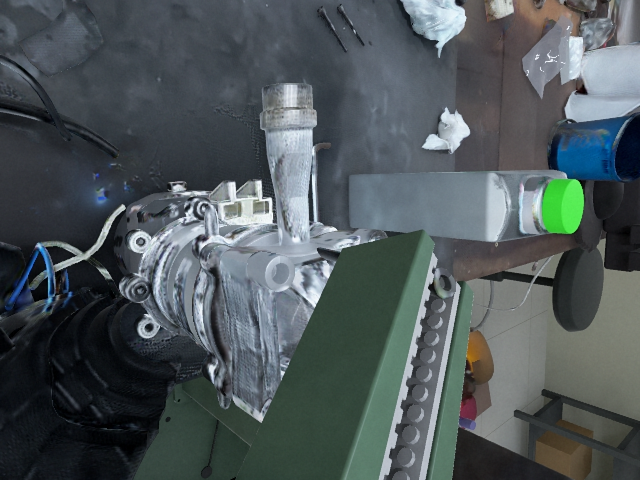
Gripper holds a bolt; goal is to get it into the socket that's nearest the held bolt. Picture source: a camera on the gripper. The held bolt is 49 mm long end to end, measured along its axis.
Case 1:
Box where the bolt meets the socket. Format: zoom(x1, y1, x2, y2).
zoom(230, 200, 340, 310)
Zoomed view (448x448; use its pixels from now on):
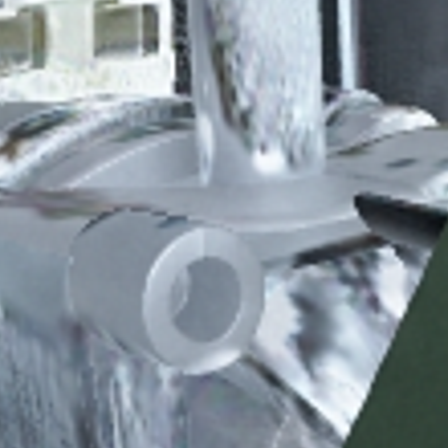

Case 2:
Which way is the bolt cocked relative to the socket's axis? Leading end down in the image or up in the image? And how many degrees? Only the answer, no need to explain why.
2 deg up

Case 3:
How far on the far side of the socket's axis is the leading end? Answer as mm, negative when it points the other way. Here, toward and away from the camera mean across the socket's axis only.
+7

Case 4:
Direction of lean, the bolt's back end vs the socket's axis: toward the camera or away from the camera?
Toward

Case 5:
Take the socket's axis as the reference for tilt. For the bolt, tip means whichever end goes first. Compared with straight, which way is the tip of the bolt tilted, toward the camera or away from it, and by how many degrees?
Away from the camera, 7°

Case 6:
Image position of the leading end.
[374, 216]

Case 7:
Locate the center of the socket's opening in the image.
[207, 300]

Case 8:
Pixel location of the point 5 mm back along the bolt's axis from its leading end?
[411, 225]

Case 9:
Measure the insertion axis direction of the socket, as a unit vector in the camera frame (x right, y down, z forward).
[-0.65, -0.09, 0.76]

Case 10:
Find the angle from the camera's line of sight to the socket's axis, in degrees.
37

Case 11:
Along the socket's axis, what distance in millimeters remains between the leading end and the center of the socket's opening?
9 mm

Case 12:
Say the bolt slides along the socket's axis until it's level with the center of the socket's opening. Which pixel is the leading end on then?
[304, 204]

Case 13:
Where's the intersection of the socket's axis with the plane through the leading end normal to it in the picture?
[275, 317]

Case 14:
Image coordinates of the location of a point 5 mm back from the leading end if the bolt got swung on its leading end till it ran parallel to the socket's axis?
[418, 224]
